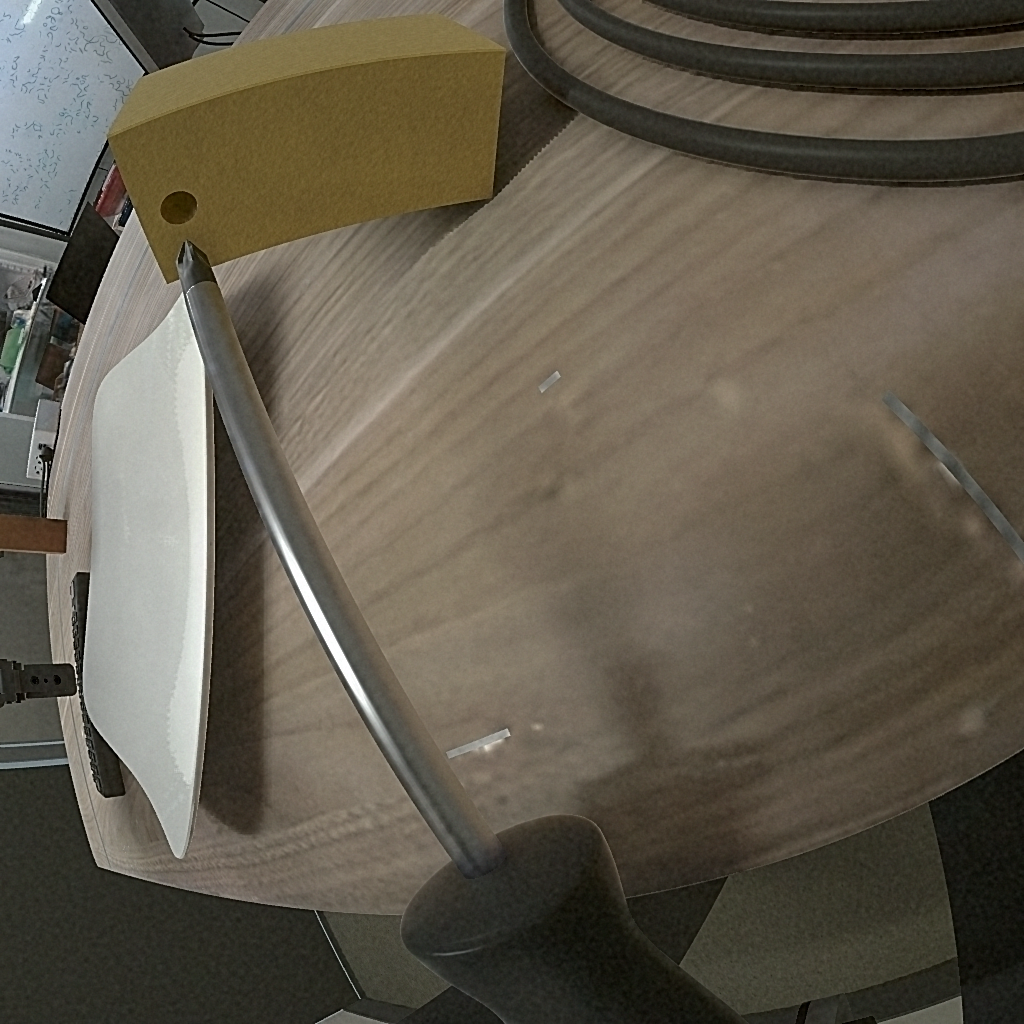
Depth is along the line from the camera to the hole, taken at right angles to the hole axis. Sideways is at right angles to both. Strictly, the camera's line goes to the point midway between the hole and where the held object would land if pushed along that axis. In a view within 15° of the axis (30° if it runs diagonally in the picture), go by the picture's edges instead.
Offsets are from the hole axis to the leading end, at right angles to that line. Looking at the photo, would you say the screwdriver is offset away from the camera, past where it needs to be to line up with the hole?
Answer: Yes
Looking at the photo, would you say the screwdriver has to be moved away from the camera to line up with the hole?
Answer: No
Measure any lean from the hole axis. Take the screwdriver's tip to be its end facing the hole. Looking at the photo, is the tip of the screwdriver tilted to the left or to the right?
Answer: To the left.
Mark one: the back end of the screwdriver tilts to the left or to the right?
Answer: right
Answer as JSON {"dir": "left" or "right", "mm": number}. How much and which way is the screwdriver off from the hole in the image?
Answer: {"dir": "right", "mm": 2}
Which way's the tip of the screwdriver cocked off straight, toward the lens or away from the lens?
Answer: Toward
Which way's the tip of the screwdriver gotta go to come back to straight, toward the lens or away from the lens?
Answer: Away
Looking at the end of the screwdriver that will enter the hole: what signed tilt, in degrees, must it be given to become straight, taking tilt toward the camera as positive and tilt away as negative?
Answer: -6°
